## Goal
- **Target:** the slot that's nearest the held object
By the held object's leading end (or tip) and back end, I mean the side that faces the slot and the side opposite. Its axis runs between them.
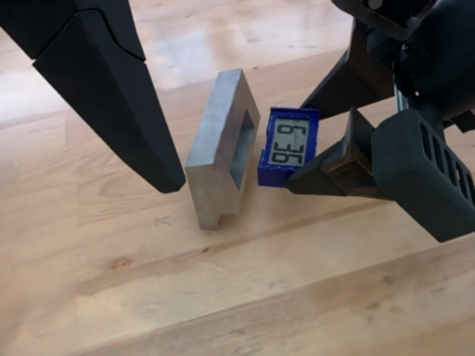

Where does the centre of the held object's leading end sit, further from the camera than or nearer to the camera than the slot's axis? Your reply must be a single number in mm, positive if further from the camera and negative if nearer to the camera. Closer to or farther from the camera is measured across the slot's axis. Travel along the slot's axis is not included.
-1.8

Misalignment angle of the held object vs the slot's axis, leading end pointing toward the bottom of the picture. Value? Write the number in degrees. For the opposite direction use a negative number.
-11.4

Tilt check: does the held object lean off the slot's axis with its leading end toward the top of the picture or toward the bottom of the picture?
up

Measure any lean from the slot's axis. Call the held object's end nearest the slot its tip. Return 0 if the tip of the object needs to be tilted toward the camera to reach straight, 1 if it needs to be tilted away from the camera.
1

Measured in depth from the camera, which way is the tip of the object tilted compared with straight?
Toward the camera

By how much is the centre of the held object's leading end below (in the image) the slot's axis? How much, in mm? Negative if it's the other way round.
-0.3

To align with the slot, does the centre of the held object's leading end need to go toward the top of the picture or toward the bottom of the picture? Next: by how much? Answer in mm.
0.3 mm down
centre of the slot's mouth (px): [242, 147]
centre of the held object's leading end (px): [264, 144]
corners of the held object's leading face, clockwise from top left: [270, 105], [270, 124], [257, 186], [256, 167]
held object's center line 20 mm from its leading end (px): [294, 146]
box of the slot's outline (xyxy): [228, 107, 254, 191]
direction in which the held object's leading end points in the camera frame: [-0.98, -0.08, 0.18]
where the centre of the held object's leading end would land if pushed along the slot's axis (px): [241, 147]
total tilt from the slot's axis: 15.2 deg
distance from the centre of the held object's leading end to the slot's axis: 1.8 mm
